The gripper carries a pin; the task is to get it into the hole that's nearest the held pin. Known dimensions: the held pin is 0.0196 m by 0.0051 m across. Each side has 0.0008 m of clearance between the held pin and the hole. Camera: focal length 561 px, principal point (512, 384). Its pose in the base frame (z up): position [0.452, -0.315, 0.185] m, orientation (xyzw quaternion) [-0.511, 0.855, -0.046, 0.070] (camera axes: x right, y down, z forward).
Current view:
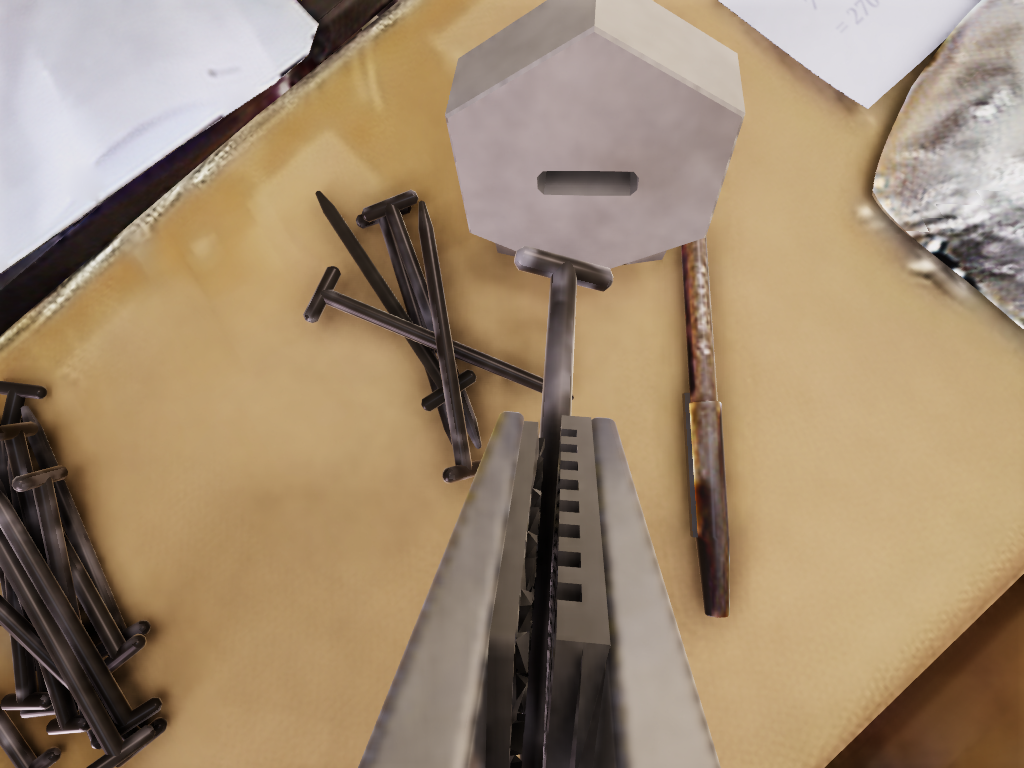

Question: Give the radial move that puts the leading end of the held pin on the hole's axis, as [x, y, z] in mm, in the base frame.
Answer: [-1.9, -3.0, 0.0]
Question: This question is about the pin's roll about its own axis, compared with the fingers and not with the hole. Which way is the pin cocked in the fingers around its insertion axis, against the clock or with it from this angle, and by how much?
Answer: With the clock, 18°
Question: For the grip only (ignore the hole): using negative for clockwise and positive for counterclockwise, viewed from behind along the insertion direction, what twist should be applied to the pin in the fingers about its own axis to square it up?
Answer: 18°
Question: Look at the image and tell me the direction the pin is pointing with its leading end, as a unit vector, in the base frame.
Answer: [0.80, -0.50, -0.33]
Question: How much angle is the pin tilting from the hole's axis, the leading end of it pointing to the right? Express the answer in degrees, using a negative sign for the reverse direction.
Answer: -1
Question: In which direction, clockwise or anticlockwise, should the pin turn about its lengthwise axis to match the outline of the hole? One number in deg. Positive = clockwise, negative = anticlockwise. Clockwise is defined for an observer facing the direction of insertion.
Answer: -21
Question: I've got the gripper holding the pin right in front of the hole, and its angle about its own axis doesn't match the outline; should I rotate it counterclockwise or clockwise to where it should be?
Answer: Rotate it 21° counterclockwise.
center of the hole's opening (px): (587, 183)
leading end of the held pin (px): (564, 259)
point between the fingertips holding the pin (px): (551, 489)
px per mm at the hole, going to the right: 4.8
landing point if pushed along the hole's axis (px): (570, 183)
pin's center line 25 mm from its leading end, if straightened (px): (556, 371)
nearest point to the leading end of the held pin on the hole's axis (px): (582, 260)
